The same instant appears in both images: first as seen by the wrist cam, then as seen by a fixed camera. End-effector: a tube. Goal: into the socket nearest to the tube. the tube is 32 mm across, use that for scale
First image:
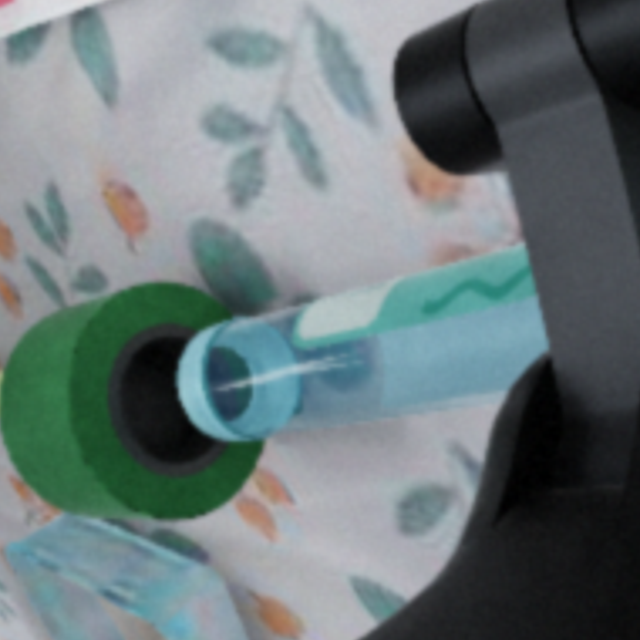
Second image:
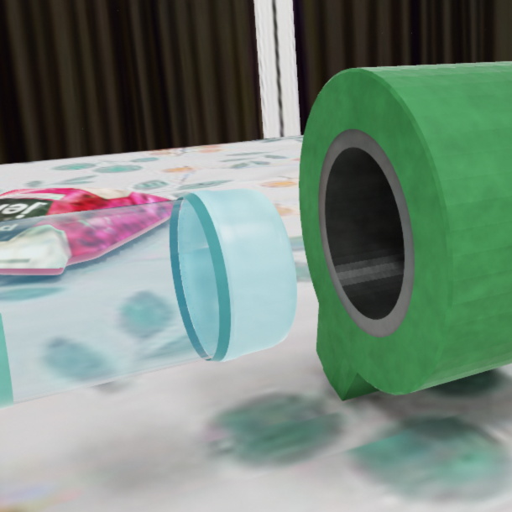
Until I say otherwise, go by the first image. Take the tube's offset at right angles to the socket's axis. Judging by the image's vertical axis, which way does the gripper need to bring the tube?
Down
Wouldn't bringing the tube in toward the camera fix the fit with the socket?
Yes
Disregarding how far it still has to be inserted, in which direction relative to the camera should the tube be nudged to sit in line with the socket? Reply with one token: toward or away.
toward
